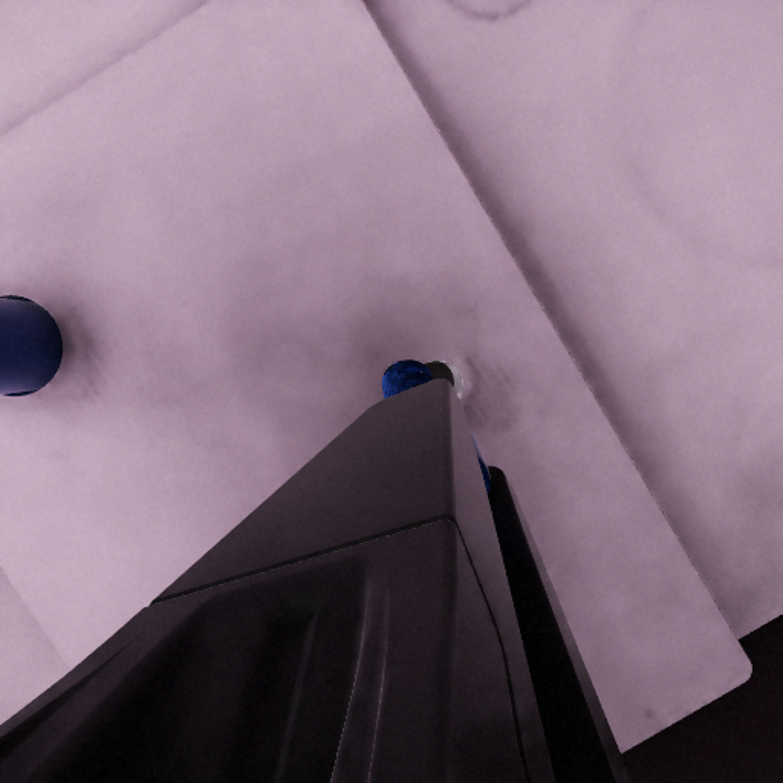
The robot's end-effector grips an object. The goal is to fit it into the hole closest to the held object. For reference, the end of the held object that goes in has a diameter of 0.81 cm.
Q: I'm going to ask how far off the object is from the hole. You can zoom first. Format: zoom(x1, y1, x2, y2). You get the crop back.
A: zoom(340, 280, 530, 470)
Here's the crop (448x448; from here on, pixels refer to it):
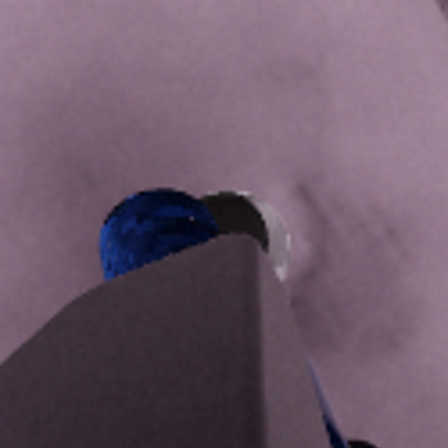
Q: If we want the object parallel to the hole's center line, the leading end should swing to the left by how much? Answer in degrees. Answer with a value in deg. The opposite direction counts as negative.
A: -6
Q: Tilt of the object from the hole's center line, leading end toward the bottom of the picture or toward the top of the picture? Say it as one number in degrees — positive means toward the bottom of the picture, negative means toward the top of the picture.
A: -25
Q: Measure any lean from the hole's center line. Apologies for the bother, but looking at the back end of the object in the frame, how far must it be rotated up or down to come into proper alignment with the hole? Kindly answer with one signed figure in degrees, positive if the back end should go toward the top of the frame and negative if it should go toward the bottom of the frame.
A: +25°
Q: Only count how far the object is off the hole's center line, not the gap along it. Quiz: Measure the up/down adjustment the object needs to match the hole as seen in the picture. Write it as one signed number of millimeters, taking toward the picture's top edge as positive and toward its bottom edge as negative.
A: -2 mm
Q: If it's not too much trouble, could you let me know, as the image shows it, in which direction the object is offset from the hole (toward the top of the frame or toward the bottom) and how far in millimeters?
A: Toward the top of the frame, 2 mm
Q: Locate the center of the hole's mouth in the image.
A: [228, 253]
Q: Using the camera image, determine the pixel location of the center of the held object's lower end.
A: [157, 238]
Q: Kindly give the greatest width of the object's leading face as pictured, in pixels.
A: 120
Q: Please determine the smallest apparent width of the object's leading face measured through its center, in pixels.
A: 105
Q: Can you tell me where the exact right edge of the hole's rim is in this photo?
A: [288, 253]
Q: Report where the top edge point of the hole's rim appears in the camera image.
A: [228, 191]
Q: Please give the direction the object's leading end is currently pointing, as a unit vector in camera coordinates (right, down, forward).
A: [-0.12, -0.48, 0.87]
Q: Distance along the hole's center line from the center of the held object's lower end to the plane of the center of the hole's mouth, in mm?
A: Unclear when looking along the axis: probably 6 to 17 mm. A look from the side would settle it.
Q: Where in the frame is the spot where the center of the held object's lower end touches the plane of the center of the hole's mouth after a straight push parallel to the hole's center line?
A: [153, 231]
